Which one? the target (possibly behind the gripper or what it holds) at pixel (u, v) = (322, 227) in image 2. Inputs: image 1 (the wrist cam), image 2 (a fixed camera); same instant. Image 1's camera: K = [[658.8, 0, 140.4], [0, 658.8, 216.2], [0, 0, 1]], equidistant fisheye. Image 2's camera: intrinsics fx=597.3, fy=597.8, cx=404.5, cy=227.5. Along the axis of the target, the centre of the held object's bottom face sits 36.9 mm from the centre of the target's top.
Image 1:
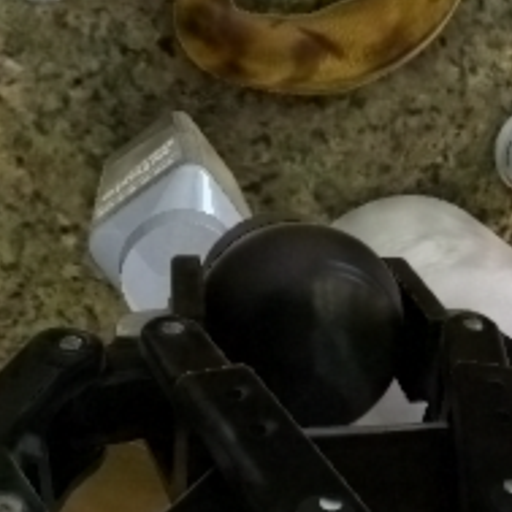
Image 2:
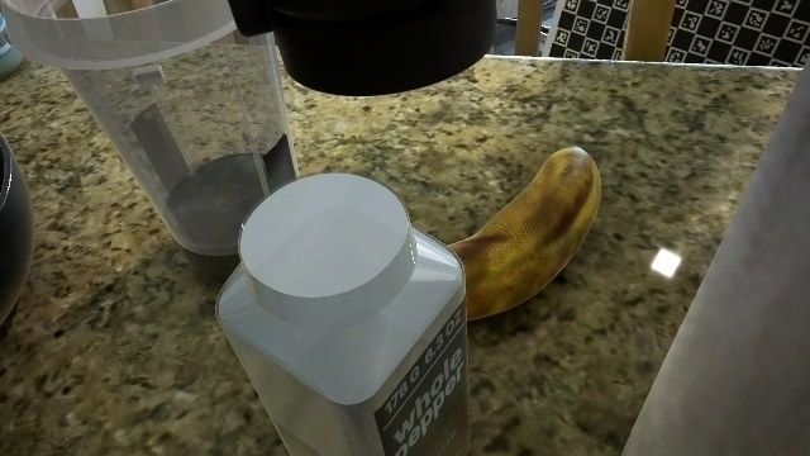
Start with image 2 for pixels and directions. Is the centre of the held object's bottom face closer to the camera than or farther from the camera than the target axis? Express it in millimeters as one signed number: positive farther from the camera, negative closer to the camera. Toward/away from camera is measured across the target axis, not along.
15.8
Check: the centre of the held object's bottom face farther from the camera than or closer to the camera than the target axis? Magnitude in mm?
farther, 15.8 mm
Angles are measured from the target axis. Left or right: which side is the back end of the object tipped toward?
Left
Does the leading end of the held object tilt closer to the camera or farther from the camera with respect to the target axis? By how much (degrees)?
closer, 5.9 deg
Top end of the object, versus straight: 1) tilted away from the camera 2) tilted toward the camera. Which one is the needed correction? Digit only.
2
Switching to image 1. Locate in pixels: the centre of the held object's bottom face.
(279, 294)
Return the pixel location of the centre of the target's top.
(182, 281)
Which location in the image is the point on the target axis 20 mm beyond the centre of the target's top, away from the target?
(186, 309)
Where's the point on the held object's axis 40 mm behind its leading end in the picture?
(309, 354)
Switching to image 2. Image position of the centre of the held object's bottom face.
(389, 43)
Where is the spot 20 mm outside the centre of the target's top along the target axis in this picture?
(306, 165)
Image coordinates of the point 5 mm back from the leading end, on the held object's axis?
(385, 21)
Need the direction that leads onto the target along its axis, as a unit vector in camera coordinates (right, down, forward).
[0.08, 0.68, 0.73]
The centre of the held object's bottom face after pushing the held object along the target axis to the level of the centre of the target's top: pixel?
(403, 169)
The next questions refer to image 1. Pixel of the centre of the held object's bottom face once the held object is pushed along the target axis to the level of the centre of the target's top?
(258, 245)
